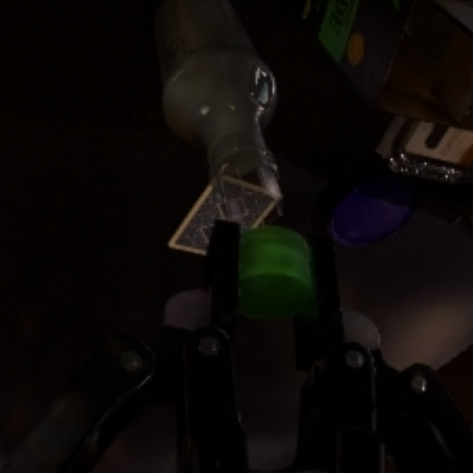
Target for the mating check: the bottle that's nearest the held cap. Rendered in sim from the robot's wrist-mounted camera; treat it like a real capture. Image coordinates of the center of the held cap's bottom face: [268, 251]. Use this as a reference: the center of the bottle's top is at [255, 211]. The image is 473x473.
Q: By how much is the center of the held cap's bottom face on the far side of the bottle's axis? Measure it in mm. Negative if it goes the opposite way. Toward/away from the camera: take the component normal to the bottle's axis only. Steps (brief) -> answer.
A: Leading end at [268, 251], bottle at [255, 211]
Gap along the axis ≈ 17.4 mm
Pushed straight on, it lands at [255, 212]
Its miss has a component of 0.5 px further from the camera
Scale that way ≈ 2.01 px/mm
Offset = 0.5 / 2.01 = 0.2 mm
Final answer: 0.2
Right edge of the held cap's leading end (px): [308, 246]
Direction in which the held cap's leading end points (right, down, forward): [0.00, -0.80, 0.60]
